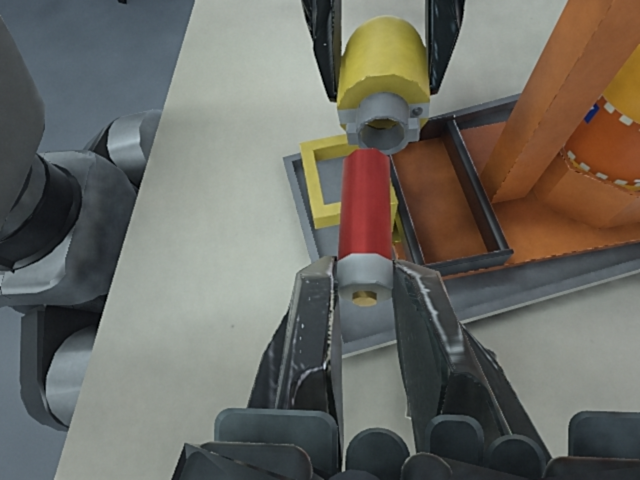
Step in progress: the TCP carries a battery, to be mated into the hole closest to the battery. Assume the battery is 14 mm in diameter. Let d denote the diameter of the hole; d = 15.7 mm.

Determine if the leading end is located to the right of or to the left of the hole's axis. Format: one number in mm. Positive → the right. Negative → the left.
-5
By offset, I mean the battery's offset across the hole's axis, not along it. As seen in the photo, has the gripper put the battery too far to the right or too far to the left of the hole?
It has put it too far to the left.
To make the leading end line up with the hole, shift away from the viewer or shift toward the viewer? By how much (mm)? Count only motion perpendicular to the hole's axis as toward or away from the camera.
10 mm away
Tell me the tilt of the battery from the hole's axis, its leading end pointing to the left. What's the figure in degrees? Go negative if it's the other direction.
1
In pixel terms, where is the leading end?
[366, 163]
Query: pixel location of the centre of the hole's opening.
[382, 137]
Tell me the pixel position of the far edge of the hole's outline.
[381, 153]
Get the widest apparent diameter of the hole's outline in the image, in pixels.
47
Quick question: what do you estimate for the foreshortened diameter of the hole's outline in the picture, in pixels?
34
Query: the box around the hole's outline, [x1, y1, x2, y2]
[359, 119, 405, 153]
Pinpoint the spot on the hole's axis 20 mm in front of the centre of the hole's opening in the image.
[382, 180]
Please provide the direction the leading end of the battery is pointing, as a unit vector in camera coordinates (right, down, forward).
[0.07, -0.86, 0.51]
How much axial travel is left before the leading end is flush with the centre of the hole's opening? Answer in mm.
22 mm
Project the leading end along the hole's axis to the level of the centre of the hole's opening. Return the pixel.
[368, 114]
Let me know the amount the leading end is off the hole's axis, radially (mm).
12
